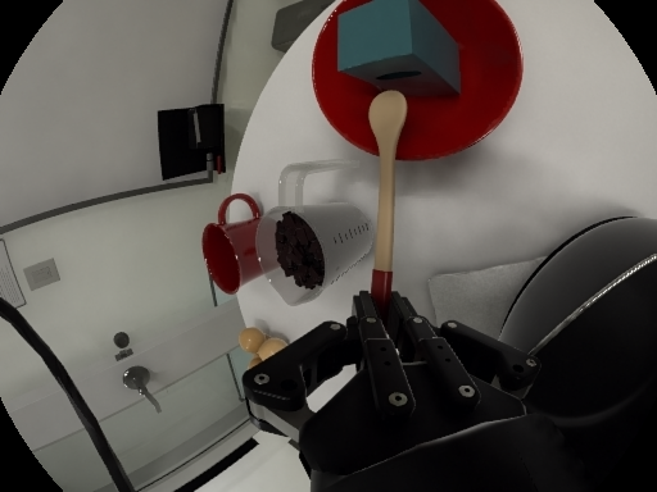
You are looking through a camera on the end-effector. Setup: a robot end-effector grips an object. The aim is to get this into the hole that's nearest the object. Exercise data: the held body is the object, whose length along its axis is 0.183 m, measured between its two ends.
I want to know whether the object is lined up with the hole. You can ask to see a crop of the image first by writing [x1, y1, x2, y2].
[270, 30, 470, 230]
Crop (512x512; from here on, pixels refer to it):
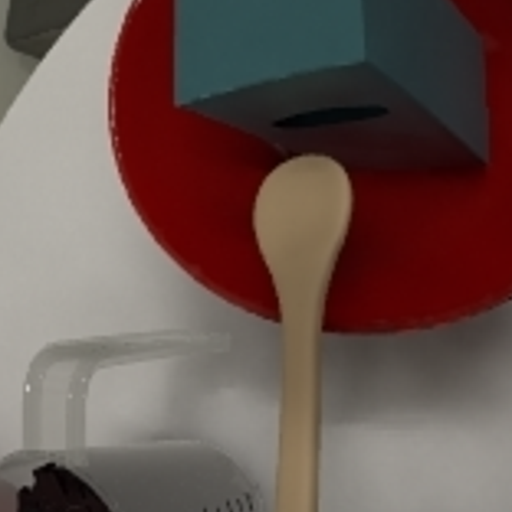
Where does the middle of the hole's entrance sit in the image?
(327, 116)
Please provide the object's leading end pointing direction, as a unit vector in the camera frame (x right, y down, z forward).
[0.04, -0.99, -0.12]
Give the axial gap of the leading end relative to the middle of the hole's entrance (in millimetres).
11.0 mm
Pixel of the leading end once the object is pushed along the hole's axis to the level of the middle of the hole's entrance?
(299, 122)
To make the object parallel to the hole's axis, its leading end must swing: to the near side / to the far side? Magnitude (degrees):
near side, 13°
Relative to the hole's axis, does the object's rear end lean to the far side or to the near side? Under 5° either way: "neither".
near side
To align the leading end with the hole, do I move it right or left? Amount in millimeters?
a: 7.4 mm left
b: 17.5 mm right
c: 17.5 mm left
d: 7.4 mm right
d
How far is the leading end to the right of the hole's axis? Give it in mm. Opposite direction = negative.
-7.4
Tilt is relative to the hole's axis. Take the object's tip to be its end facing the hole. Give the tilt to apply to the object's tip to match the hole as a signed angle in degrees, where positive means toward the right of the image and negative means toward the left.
+2°
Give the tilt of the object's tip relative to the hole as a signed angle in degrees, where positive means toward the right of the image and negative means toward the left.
-2°
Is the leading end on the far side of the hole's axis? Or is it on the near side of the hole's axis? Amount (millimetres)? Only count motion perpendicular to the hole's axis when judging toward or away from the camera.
Can't tell exactly from this view: somewhere between 1.0 mm to the near side and 11.0 mm to the far side. A closer look or another angle would help.
